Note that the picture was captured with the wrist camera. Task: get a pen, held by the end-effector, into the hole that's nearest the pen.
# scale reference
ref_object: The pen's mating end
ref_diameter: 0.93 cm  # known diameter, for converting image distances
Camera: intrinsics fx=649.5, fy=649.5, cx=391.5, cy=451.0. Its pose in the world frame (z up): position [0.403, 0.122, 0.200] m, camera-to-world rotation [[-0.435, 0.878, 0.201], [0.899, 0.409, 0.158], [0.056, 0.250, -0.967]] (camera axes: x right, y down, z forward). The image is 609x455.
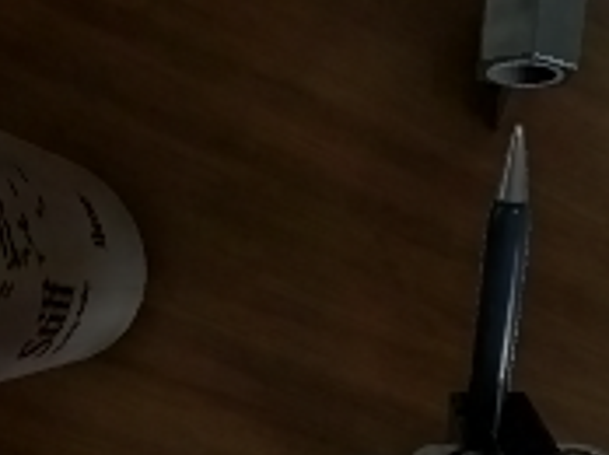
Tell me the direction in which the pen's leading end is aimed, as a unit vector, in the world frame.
[-0.88, -0.41, 0.24]

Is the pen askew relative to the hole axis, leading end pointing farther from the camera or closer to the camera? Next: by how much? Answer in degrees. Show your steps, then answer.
If it were straight, the pen would be seen about 77° from end-on
It's seen about 91° from end-on
Its tail end leans 91 - 77 = 14° farther from the camera, so its leading end points closer to the camera
Final answer: closer, 14 degrees

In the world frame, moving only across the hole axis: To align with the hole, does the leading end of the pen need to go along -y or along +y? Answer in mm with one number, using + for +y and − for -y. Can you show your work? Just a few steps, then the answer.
Move right ≈ 0.0 mm, along [-0.36, 0.91, 0.22]
Move farther from the camera ≈ 1.7 mm, along [-0.08, 0.20, -0.98]
y: 0.0 × 0.91 + 1.7 × 0.2 = 0.3 mm
Final answer: 0.3

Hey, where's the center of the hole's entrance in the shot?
(524, 74)

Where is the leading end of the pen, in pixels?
(519, 122)

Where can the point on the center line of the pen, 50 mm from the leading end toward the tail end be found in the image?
(493, 352)

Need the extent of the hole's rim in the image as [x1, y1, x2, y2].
[493, 63, 556, 84]

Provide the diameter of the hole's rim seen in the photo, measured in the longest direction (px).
64 px

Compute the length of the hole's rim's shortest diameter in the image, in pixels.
21 px

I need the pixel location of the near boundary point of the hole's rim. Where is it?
(526, 63)

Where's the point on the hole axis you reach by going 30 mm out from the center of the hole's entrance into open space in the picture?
(507, 228)

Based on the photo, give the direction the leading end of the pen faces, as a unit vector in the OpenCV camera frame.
[0.03, -0.88, -0.48]

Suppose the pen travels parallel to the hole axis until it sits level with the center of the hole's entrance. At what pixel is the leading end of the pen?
(525, 72)
